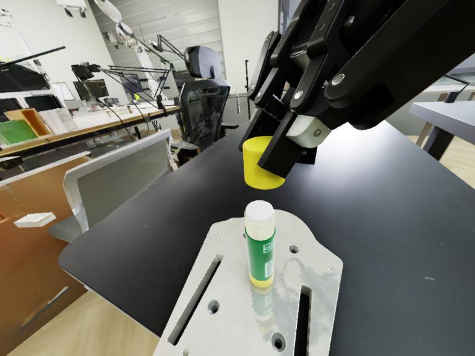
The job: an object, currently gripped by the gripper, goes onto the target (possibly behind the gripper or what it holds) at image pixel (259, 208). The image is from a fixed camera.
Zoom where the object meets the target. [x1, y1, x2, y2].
[200, 110, 330, 240]
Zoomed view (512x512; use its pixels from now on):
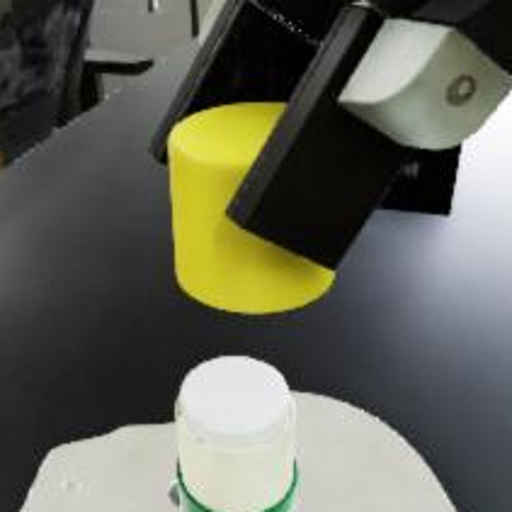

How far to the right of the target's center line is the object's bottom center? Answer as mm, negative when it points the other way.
4.5
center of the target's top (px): [234, 389]
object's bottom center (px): [253, 268]
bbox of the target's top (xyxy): [179, 354, 289, 430]
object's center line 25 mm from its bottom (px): [254, 150]
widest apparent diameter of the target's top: 110 px
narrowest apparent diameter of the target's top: 76 px
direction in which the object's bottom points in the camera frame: [0.08, 0.85, 0.52]
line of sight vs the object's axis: 58 degrees
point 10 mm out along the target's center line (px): [233, 355]
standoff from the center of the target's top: 30.6 mm
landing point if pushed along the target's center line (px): [254, 383]
